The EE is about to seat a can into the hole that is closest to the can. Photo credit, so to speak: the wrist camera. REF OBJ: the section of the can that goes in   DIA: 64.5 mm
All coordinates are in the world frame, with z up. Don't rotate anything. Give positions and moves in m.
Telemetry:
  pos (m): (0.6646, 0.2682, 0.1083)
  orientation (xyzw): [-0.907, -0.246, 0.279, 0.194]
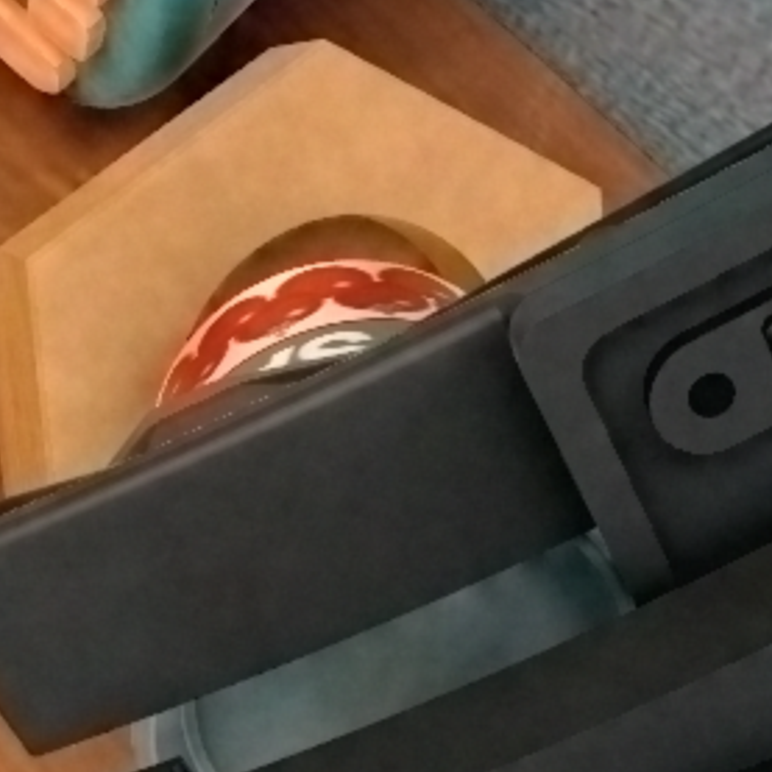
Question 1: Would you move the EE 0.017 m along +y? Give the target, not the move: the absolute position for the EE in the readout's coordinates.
(0.6646, 0.2852, 0.1083)
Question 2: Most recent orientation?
[-0.907, -0.246, 0.279, 0.194]
